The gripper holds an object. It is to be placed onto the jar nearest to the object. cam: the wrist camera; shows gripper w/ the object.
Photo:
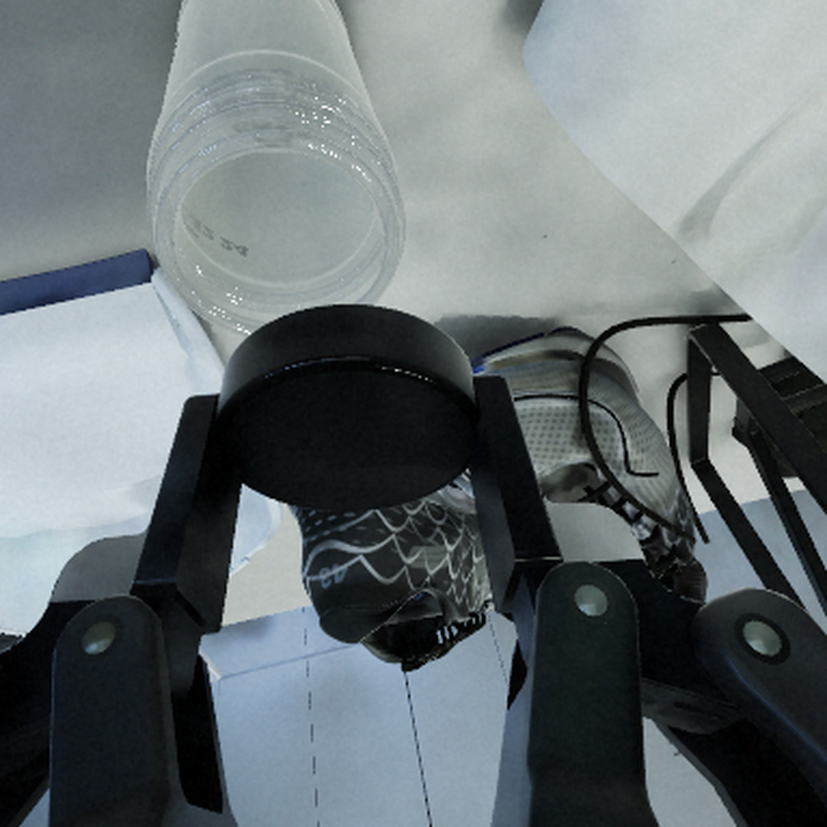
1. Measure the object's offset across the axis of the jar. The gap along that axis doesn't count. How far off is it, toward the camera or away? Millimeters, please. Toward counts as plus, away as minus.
-25 mm

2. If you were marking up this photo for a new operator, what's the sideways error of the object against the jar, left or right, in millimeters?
Right, 9 mm

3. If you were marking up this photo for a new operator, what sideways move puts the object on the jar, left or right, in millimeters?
Left, 9 mm

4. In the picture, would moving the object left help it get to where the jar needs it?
Yes

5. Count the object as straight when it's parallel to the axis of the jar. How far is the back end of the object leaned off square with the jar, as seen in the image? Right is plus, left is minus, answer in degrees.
-7°

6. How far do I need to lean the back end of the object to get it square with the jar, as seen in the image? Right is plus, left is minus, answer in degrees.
7°

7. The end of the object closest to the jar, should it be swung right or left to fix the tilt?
It should be swung left.
